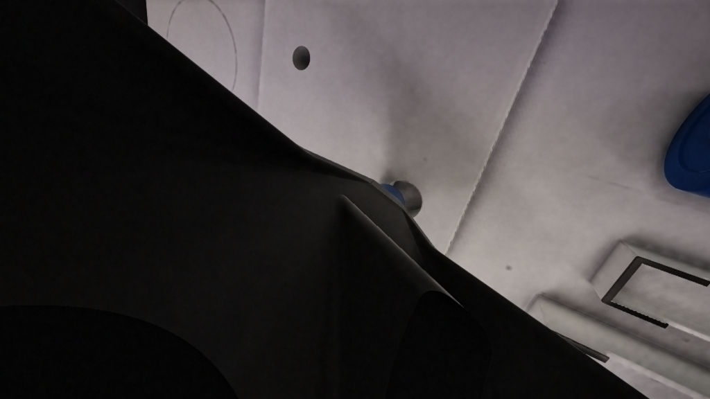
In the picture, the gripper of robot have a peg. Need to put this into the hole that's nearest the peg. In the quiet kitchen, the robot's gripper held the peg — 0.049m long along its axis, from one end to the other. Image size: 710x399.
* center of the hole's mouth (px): (401, 200)
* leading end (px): (384, 204)
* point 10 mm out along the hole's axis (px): (393, 207)
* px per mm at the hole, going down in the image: 2.3
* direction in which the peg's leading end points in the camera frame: [0.35, -0.19, 0.92]
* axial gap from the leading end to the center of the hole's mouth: 9 mm
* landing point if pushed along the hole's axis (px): (392, 197)
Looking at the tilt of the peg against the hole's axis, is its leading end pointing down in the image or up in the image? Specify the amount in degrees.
down, 5 degrees
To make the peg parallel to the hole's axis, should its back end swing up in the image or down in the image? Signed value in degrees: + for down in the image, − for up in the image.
5
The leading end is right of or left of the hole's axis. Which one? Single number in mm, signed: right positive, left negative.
-4
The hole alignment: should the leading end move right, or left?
right
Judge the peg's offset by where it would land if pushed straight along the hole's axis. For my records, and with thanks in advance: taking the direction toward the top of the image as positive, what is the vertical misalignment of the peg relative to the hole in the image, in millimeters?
+1 mm
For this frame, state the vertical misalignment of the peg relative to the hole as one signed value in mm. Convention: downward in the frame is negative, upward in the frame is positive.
+1 mm
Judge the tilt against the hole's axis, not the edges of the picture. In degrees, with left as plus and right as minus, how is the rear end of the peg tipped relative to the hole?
-6°
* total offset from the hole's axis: 4 mm
